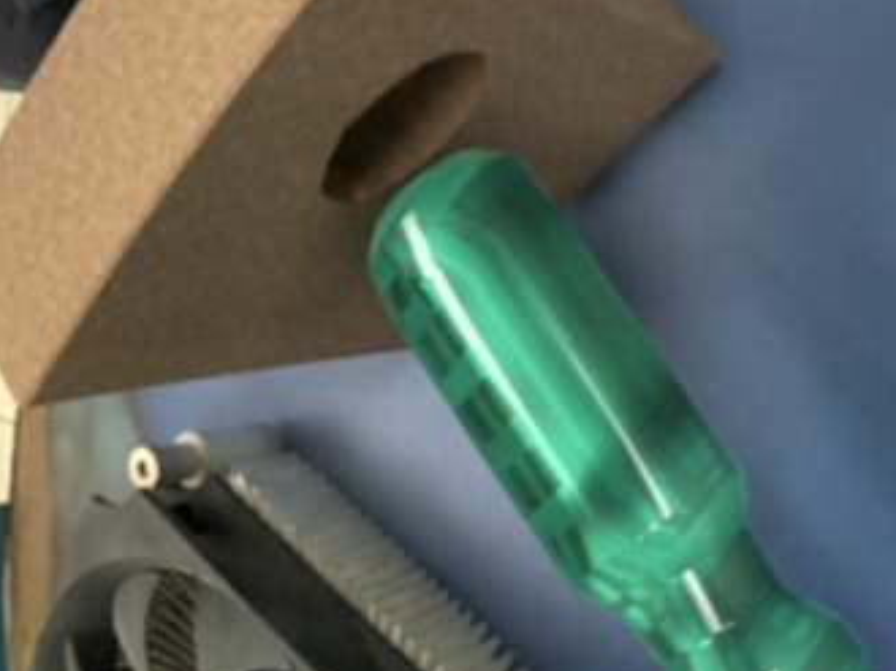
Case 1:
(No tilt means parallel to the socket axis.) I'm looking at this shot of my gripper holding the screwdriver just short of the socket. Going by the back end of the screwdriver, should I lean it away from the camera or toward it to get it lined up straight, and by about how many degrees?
Toward the camera, 4°
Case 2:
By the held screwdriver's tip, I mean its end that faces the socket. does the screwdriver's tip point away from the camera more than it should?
no
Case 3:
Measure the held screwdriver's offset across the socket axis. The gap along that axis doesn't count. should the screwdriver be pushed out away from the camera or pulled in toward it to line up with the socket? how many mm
pulled in toward the camera, 9 mm
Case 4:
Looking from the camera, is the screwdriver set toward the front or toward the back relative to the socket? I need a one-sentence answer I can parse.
It is set toward the back.
